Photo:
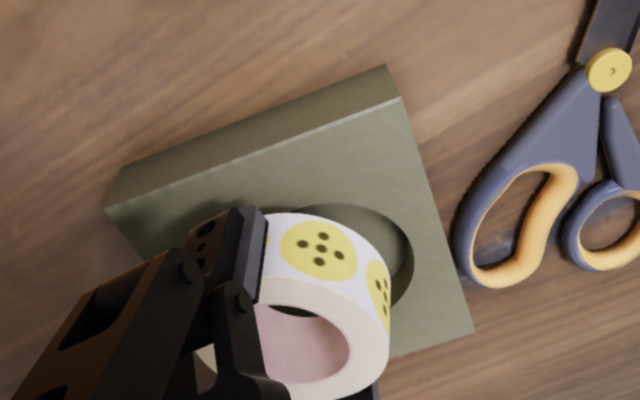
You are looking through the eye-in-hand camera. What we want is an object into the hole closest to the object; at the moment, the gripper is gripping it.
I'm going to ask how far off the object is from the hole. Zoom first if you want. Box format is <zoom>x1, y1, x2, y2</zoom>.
<zoom>100, 20, 480, 400</zoom>
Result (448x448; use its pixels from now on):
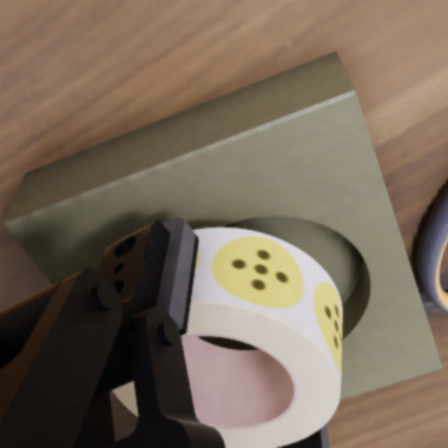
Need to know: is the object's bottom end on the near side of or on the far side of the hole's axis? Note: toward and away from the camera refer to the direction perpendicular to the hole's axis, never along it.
Near side
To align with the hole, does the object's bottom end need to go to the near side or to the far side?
Far side
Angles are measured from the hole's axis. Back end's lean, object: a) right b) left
b
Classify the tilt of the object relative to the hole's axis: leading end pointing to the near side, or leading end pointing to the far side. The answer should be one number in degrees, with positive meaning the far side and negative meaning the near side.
-3
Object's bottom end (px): [235, 307]
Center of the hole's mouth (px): [268, 299]
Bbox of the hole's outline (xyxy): [164, 216, 370, 368]
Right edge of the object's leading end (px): [342, 312]
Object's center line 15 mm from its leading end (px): [227, 347]
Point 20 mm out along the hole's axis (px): [274, 345]
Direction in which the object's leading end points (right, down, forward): [0.12, -0.62, 0.77]
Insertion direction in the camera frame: [-0.08, -0.58, 0.81]
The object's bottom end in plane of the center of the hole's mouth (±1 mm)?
No
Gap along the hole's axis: 13.0 mm
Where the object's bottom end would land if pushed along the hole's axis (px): [233, 278]
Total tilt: 12°
